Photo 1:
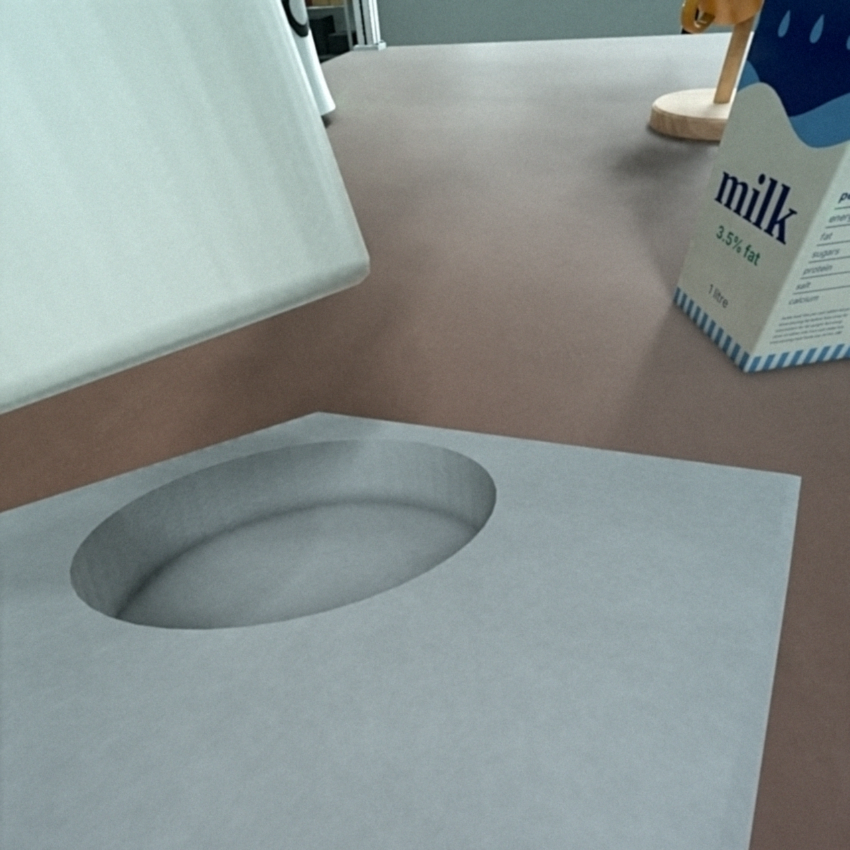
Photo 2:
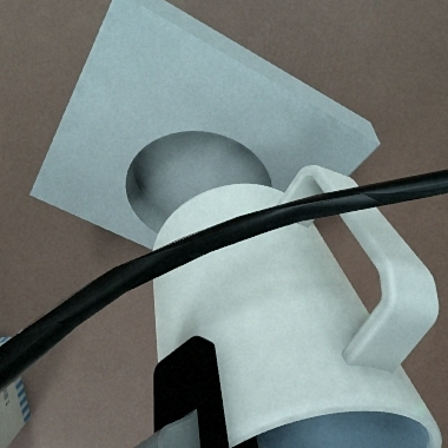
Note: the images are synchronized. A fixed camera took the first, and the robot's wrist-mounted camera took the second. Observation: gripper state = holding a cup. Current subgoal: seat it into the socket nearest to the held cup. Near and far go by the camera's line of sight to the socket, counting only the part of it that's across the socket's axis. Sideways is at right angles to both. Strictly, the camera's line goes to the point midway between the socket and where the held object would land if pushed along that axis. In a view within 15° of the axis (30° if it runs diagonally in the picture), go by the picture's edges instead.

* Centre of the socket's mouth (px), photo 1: (301, 499)
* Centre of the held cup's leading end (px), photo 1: (196, 342)
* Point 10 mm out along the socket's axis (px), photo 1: (293, 453)
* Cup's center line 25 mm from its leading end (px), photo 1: (136, 219)
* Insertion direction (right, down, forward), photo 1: [0.09, 0.96, 0.27]
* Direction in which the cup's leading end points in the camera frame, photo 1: [0.33, 0.90, 0.29]
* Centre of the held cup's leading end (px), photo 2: (232, 248)
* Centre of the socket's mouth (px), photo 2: (198, 194)
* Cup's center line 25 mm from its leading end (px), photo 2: (244, 286)
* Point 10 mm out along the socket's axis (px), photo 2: (196, 206)
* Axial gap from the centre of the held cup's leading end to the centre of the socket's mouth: 32.9 mm
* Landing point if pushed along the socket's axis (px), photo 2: (234, 204)
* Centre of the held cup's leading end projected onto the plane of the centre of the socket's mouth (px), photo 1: (227, 489)
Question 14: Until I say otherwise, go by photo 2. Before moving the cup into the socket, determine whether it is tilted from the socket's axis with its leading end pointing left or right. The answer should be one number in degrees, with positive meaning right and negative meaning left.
-13
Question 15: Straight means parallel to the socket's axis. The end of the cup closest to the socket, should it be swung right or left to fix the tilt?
It should be swung right.
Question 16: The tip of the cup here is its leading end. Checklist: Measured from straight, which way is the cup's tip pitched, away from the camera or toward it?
The tip is pitched 5° away from the camera.
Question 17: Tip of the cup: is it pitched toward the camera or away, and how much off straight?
Away, 5°
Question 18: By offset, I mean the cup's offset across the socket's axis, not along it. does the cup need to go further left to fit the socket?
yes
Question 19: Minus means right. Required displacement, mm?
20.2 mm
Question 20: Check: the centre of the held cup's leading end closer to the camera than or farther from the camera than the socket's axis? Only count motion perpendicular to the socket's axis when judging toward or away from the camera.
Farther
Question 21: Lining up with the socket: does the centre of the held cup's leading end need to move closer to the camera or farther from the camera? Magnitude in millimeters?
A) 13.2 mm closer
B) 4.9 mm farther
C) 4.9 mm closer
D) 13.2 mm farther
C
